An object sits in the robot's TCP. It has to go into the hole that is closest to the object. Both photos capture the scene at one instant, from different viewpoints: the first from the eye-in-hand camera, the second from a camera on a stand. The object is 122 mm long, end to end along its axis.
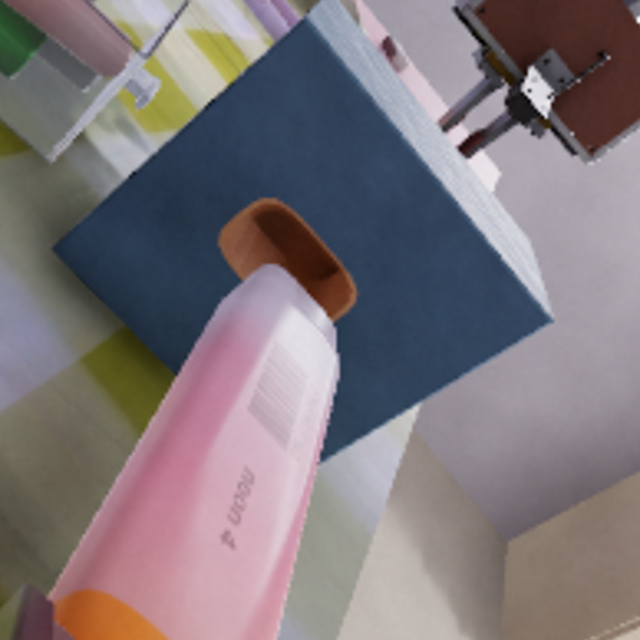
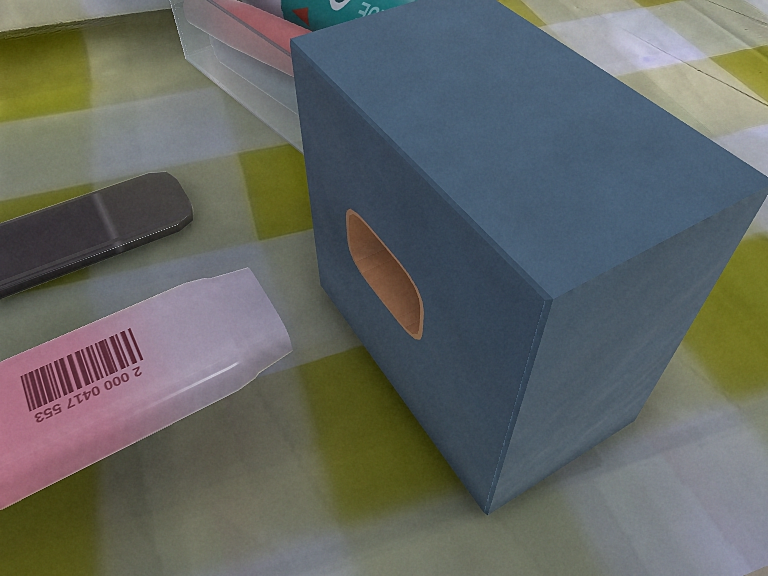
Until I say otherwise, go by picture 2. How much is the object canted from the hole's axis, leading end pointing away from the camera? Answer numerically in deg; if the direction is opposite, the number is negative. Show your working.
Leading end at [269, 308]
50 mm back along its center line: [23, 422]
If it were straight, that would be at [19, 420]
The difference has a component of 2.4 px further from the camera
At about 1.27 px/mm, that's 2.4 / 1.27 = 1.9 mm
Its rear end leans asin(1.9 / 50) = 2° that way, so its leading end points nearer to the camera
Final answer: -2
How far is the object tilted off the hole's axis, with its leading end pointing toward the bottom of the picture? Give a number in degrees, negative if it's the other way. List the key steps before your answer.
Leading end at [269, 308]
50 mm back along its center line: [23, 422]
If it were straight, that would be at [19, 420]
The difference has a component of 3.2 px toward the bottom of the picture
At about 5.44 px/mm, that's 3.2 / 5.44 = 0.6 mm
Its rear end leans asin(0.6 / 50) = 1° that way, so its leading end points toward the top of the picture
Final answer: -1
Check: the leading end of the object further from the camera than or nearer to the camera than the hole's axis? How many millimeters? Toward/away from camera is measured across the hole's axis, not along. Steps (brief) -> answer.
Picture 2: leading end at [269, 308], hole at [382, 273]
Picture 1: leading end at [291, 309], hole at [288, 268]
Let g be the gap along the axis, d the offset away from picture 2's camera, and s the offset downward in picture 2
s ≈ -3.3 mm
In picture 2 it looks 24.3 mm out along the axis: 0.94 g + 0.34 d = 24.3
In picture 1 it looks 3.4 mm across the axis (right is positive): -0.93 d + 0.37 s = 3.4
Solving: g = 27.6 mm, d = -5.0 mm
Final answer: Nearer, 5.0 mm
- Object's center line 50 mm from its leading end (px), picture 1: [228, 468]
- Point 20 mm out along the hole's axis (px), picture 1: [273, 306]
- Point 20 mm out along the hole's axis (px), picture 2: [304, 309]
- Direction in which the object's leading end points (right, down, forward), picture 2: [0.86, -0.41, 0.30]
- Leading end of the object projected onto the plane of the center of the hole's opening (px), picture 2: [383, 257]
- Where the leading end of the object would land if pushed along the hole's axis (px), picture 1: [308, 255]
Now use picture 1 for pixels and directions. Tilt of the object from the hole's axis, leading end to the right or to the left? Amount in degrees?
Right, 2 degrees
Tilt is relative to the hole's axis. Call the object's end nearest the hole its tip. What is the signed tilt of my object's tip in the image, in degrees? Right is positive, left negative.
2°
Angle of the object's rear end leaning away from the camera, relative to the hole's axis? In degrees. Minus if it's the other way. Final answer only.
+1
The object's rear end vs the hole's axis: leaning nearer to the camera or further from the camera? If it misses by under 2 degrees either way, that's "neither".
neither
